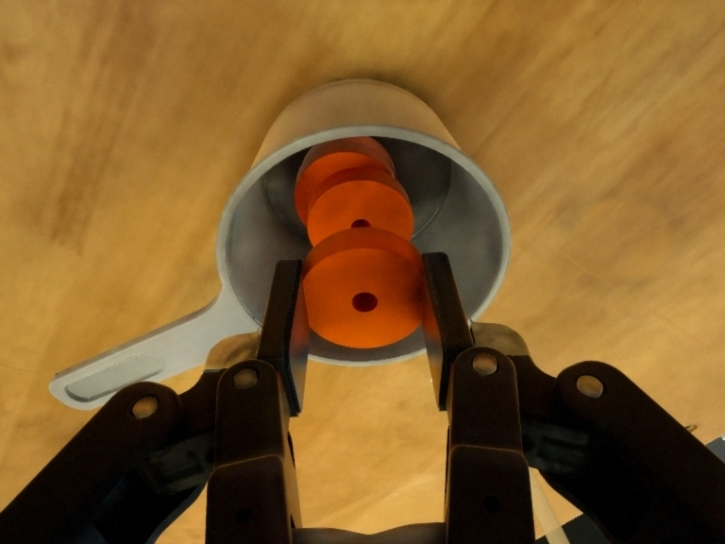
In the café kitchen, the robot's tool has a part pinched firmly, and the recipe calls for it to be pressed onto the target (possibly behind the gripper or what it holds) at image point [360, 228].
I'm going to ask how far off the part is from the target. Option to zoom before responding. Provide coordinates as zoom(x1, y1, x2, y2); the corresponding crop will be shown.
zoom(190, 110, 480, 400)
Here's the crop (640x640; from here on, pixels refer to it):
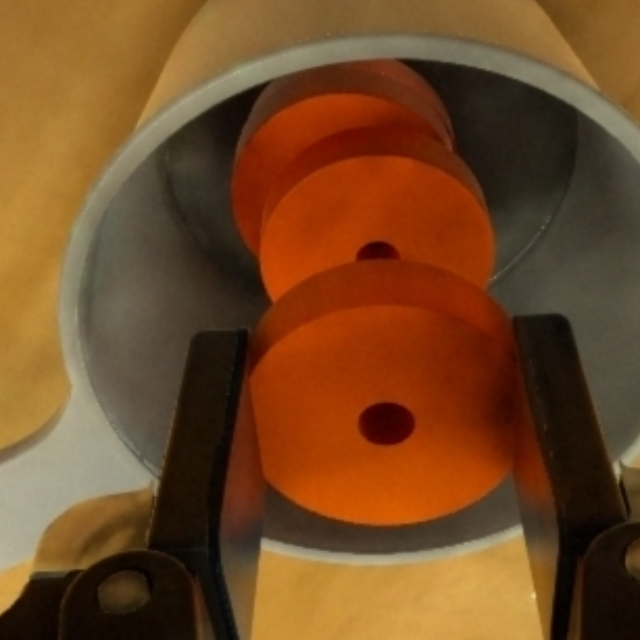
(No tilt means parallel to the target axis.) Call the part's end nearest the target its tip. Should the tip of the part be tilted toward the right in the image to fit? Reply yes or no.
no
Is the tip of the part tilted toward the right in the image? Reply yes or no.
yes
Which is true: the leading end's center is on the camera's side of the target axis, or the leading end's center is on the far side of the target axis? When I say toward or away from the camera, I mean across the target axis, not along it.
camera's side
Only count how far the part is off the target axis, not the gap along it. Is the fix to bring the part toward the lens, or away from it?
Away from the lens, 2.0 mm.
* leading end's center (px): (384, 374)
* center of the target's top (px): (377, 261)
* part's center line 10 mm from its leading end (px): (386, 424)
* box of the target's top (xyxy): [259, 155, 495, 354]
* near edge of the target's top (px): (369, 154)
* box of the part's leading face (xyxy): [246, 257, 523, 474]
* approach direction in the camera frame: [-0.04, -0.60, 0.80]
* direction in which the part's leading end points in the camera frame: [-0.01, -0.61, 0.79]
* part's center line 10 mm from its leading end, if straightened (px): (388, 424)
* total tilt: 2°
